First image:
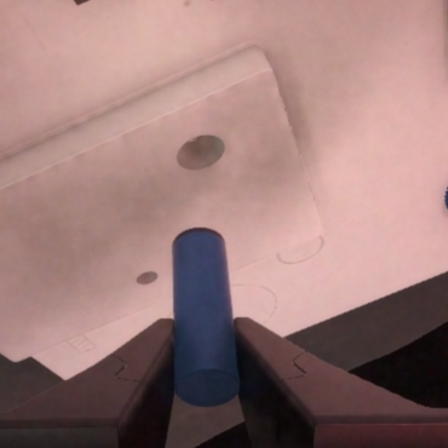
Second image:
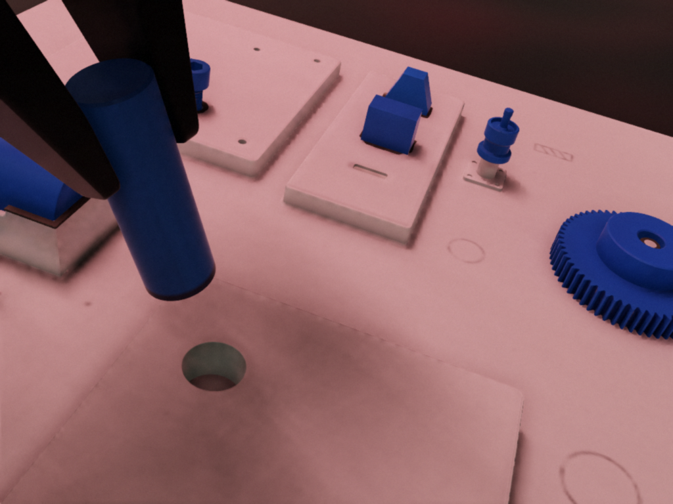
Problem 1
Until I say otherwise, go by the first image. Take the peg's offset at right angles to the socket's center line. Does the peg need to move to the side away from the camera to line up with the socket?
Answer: Yes
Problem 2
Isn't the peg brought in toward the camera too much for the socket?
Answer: Yes
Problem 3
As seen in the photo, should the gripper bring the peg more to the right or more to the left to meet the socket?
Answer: It should bring it more to the right.
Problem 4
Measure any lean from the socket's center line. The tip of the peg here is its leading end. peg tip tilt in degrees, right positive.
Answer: 10
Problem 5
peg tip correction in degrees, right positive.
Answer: -10
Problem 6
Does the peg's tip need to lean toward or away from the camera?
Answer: It needs to lean toward the camera.
